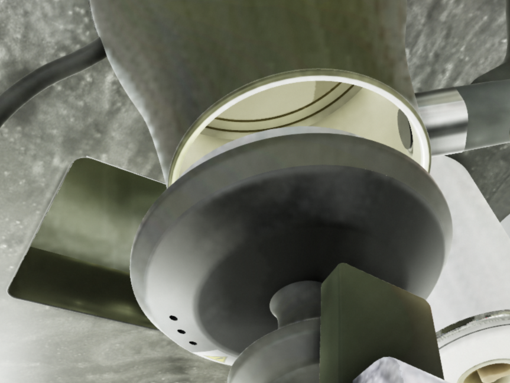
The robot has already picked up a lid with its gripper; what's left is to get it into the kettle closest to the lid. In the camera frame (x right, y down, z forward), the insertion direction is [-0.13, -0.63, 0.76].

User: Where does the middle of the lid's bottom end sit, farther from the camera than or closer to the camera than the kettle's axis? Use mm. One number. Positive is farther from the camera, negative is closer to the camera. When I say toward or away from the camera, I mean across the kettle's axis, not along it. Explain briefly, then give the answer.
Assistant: Leading end at [286, 231], kettle at [302, 188]
Gap along the axis ≈ 24.2 mm
Pushed straight in, it lands at [273, 172]
Its miss has a component of 22.6 px closer to the camera
Scale that way ≈ 2.46 px/mm
Offset = 22.6 / 2.46 = 9.2 mm
Answer: -9.2
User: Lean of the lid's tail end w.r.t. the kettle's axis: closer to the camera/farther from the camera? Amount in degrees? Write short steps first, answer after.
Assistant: Leading end at [286, 231]
30 mm back along its center line: [307, 327]
If it were straight, that would be at [308, 328]
The difference has a component of 0.5 px closer to the camera
At about 2.56 px/mm, that's 0.5 / 2.56 = 0.2 mm
Its tail end leans asin(0.2 / 30) = 0° that way
Answer: 0 degrees
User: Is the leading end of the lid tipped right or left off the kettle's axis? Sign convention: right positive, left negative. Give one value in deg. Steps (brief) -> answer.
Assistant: Leading end at [286, 231]
30 mm back along its center line: [307, 327]
If it were straight, that would be at [308, 328]
The difference has a component of 0.4 px left
At about 4.45 px/mm, that's 0.4 / 4.45 = 0.1 mm
Its tail end leans asin(0.1 / 30) = 0° that way
Answer: 0
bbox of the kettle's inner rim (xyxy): [177, 82, 422, 270]
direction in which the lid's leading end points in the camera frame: [-0.12, -0.63, 0.77]
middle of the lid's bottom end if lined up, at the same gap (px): [318, 247]
